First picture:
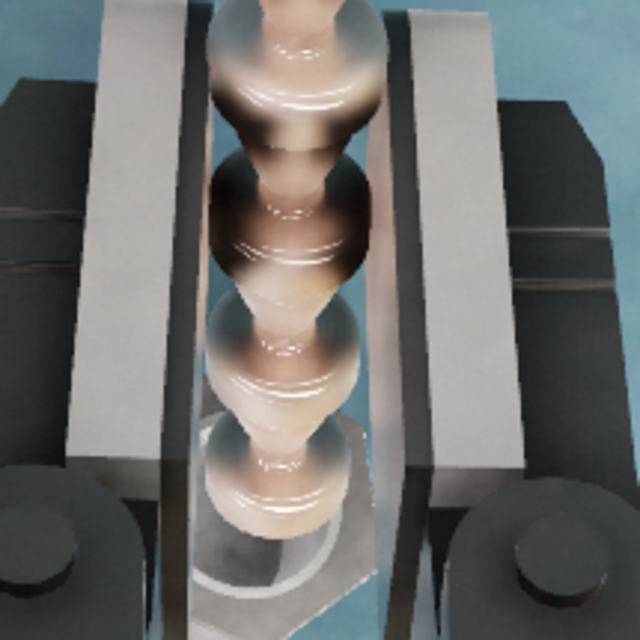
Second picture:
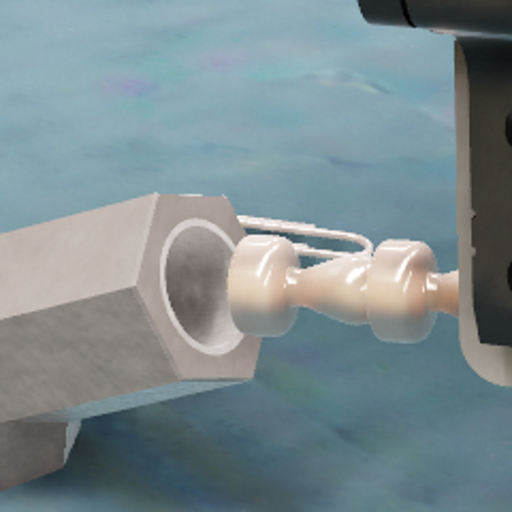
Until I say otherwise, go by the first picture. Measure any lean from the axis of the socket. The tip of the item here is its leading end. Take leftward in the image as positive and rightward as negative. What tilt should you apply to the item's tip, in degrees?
12°
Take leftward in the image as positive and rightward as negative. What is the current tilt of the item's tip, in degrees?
-12°
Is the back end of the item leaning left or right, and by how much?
Left, 12°
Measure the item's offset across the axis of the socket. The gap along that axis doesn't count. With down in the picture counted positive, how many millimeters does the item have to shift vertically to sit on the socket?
1 mm
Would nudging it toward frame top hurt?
Yes
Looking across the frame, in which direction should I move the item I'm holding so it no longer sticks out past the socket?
To the left.
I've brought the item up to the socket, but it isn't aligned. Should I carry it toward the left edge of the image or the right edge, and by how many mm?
The left edge, 1 mm
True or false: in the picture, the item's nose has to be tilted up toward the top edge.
True
